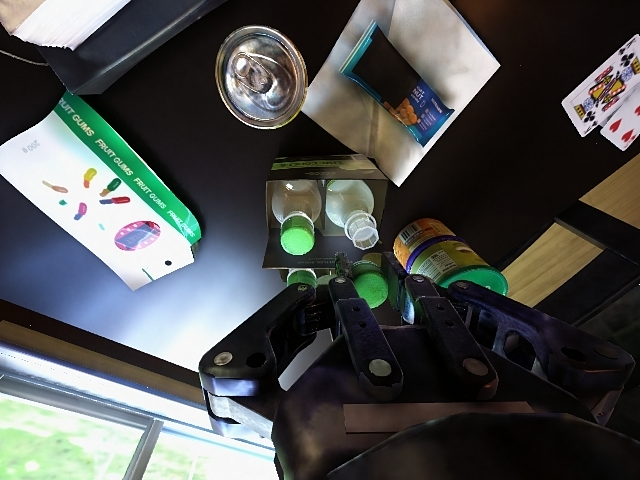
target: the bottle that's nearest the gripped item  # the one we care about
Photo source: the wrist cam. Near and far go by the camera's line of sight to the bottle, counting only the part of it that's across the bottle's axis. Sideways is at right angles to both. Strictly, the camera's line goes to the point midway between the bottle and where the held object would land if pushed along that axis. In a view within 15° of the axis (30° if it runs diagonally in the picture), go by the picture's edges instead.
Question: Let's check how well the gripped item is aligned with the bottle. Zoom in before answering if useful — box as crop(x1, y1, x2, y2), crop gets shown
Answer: crop(300, 190, 440, 330)
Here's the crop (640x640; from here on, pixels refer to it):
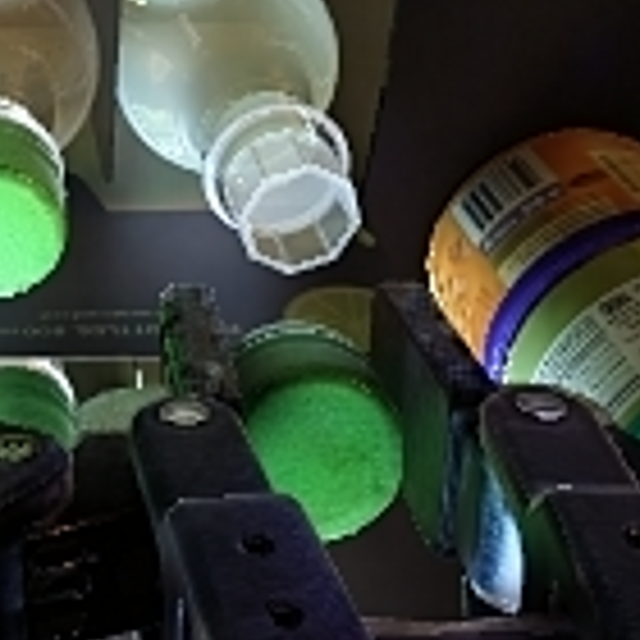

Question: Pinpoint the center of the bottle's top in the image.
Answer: [299, 219]

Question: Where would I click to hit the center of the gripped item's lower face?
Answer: [290, 407]

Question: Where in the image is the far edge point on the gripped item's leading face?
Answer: [324, 483]

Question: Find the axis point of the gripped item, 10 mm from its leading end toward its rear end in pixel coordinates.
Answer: [303, 434]

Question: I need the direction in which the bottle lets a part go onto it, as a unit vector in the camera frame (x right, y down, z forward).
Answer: [-0.08, -0.49, 0.87]

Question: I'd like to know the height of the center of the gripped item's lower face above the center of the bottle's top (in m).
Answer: 0.0367 m

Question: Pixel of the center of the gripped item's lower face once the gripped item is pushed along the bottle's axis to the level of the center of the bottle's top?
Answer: [241, 273]

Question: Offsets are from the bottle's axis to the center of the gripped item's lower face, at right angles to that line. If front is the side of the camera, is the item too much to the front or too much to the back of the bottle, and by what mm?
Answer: Too much to the back, 5.5 mm.

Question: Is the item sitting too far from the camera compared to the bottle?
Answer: Yes

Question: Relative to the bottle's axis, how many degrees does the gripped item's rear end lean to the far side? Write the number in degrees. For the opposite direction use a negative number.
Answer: -17

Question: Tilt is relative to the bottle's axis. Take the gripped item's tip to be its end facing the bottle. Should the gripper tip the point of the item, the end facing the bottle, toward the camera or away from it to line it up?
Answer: Toward the camera
